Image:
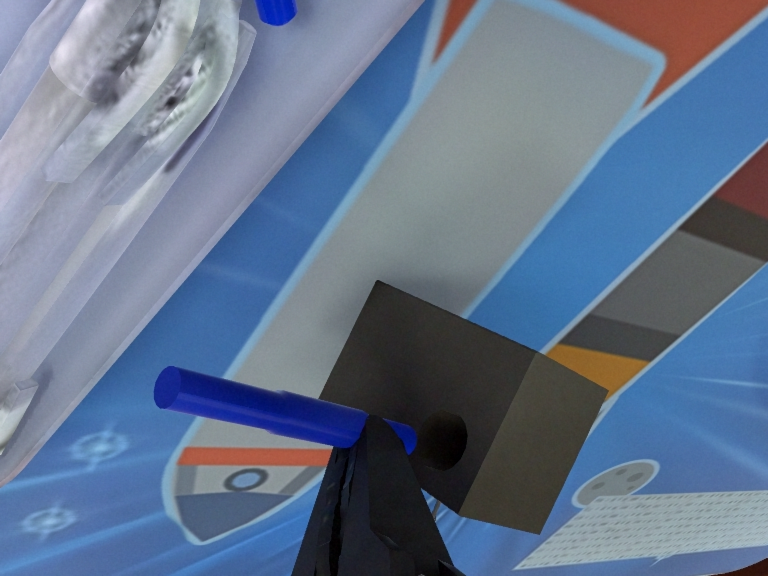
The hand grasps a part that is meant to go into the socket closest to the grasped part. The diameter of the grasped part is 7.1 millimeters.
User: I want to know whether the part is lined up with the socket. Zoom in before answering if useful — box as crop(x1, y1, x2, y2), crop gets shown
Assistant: crop(260, 336, 500, 576)
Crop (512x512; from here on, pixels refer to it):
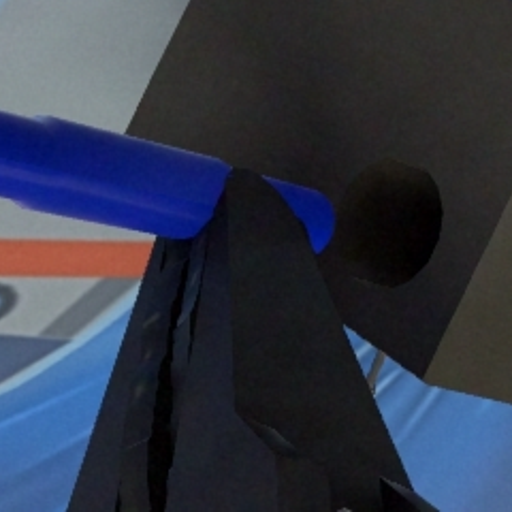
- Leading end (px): (315, 224)
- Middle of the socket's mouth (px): (387, 222)
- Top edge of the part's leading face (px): (324, 192)
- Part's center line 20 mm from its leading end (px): (167, 191)
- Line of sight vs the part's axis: 38°
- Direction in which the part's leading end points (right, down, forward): [0.63, 0.28, 0.73]
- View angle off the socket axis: 38°
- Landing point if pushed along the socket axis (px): (383, 246)
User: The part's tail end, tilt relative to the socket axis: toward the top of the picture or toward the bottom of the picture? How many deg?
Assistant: 3° down
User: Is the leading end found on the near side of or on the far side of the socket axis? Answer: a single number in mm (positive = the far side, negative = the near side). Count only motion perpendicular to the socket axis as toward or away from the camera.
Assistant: -0.3
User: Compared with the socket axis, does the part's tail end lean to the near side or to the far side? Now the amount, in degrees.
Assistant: 3° to the near side
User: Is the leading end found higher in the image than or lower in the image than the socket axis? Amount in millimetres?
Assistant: 2.3 mm lower
